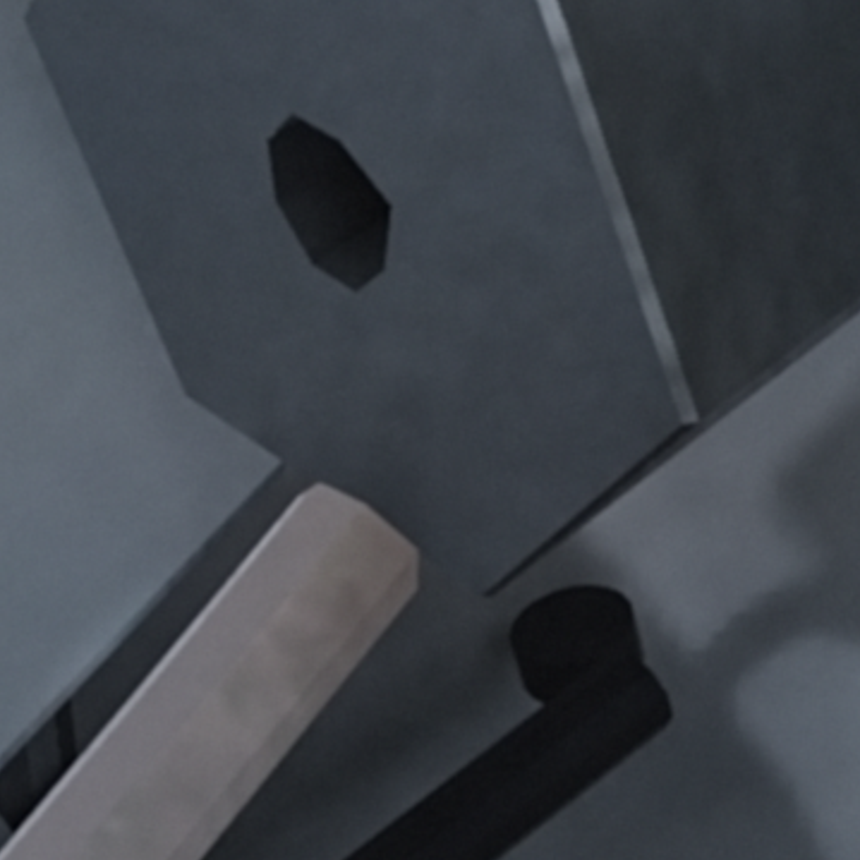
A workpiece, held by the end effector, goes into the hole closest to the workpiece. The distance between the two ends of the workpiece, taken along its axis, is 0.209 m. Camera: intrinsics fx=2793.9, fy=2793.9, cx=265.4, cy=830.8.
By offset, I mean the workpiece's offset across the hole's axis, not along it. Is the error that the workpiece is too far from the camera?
No
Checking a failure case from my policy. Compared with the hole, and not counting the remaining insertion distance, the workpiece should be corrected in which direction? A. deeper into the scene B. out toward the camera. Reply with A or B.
A
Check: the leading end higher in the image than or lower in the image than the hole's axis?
lower
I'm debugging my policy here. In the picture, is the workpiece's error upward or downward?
Downward
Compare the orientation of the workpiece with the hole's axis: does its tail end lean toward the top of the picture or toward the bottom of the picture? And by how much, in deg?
down, 13°
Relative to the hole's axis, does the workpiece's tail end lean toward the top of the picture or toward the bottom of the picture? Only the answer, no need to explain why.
down
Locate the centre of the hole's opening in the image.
(328, 206)
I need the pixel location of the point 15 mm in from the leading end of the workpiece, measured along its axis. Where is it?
(158, 785)
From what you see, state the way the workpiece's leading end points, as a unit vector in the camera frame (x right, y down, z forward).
[0.58, -0.73, 0.36]
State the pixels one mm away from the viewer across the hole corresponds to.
12.1
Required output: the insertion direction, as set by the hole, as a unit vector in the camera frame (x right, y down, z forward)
[0.71, -0.56, 0.44]
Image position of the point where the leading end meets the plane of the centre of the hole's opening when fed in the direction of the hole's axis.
(535, 412)
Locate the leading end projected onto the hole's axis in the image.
(148, 324)
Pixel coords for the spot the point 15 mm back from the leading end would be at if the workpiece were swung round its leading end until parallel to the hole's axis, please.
(113, 723)
